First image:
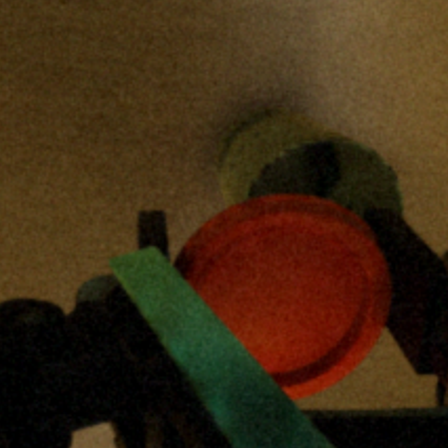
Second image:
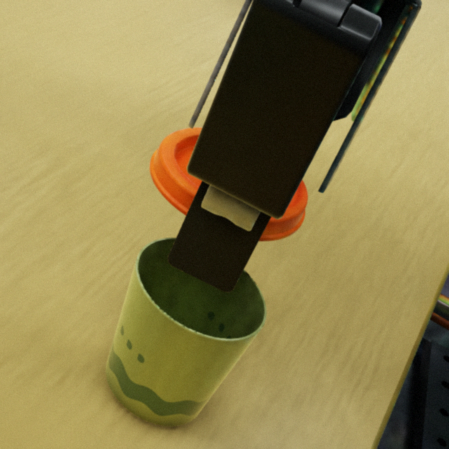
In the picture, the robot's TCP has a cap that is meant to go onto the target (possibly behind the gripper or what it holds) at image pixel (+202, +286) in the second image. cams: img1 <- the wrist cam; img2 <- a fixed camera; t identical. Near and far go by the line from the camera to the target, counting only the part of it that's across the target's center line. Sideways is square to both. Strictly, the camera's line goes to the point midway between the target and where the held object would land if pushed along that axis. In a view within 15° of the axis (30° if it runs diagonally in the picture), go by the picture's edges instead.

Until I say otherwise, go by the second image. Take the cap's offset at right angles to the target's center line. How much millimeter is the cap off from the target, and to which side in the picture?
7.7 mm to the left
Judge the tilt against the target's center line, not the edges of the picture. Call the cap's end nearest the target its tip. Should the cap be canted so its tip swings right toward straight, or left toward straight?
Left
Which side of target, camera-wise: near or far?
Far.
